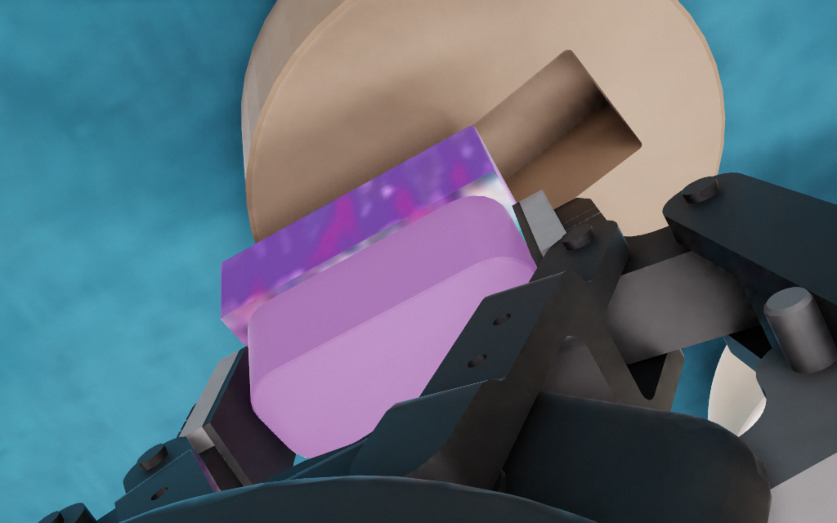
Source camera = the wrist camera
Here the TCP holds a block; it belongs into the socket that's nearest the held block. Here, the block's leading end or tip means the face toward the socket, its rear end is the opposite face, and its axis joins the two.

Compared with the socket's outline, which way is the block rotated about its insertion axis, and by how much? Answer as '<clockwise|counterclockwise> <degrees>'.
clockwise 12
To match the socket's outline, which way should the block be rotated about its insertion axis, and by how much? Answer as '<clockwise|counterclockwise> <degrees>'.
counterclockwise 12
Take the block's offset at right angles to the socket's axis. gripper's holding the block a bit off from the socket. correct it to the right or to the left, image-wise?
to the right
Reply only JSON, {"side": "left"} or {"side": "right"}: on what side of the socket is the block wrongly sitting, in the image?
{"side": "left"}
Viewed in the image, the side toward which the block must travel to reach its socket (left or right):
Right
